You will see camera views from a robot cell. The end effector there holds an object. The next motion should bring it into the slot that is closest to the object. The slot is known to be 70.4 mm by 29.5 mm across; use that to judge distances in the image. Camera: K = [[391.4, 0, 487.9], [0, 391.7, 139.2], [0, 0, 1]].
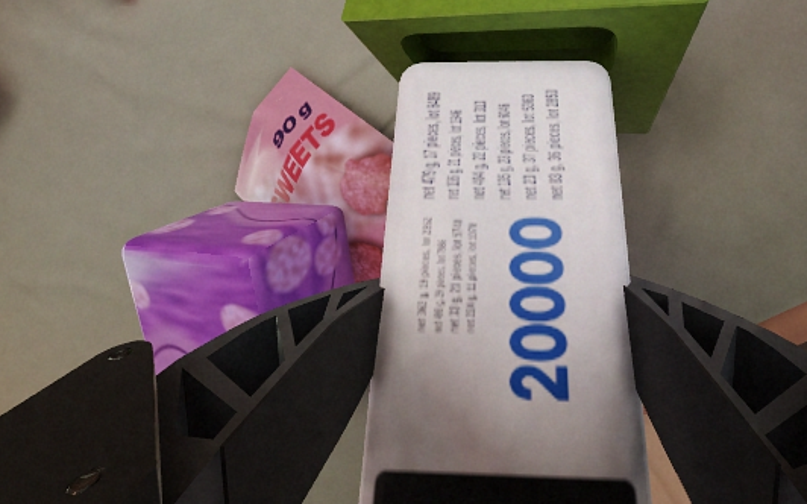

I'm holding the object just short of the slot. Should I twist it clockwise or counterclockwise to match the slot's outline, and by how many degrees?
Counterclockwise, 10 degrees.

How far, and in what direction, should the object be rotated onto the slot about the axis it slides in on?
10 degrees counterclockwise

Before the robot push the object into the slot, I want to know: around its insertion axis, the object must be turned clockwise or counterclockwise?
Counterclockwise

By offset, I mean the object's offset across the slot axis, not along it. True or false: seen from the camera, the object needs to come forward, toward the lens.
True

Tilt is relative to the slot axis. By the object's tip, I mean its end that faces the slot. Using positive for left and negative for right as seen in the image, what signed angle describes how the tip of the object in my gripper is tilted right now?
5°

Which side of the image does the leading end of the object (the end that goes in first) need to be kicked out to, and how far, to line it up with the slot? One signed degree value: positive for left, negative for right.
-5°

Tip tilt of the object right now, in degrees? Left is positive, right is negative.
+5°
